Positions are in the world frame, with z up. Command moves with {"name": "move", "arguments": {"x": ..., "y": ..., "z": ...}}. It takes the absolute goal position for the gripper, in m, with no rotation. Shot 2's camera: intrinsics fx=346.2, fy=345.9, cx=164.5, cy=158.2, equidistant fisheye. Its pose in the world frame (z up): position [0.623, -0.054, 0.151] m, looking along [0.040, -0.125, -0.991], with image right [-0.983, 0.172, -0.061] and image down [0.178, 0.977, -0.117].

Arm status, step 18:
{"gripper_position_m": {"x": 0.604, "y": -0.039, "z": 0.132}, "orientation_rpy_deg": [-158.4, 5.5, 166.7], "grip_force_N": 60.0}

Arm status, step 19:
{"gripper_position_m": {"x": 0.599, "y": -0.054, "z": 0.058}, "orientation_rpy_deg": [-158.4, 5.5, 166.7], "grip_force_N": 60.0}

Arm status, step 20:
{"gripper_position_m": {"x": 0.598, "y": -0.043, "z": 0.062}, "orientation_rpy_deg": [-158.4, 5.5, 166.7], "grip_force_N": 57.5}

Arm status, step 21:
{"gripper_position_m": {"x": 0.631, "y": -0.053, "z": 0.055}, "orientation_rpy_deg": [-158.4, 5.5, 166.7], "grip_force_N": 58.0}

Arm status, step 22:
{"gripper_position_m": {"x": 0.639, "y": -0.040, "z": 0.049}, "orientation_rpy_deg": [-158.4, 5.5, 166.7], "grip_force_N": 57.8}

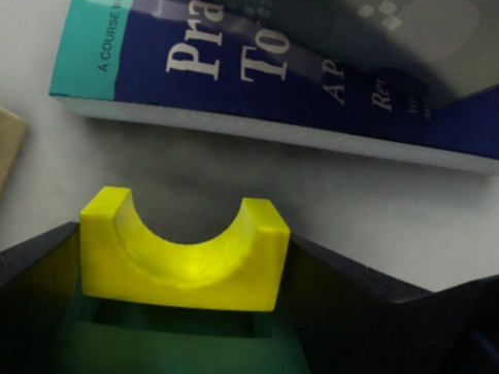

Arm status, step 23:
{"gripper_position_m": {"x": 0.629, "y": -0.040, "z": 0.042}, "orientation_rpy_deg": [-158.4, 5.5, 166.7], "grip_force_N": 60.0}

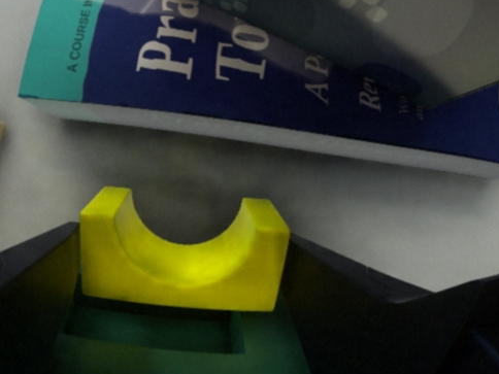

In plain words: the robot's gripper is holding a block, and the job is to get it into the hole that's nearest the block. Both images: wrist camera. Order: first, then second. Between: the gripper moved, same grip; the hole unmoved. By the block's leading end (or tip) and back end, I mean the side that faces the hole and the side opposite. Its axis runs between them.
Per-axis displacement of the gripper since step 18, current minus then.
{"x": 0.025, "y": -0.001, "z": -0.090}
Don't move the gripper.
{"name": "move", "arguments": {"x": 0.629, "y": -0.040, "z": 0.042}}
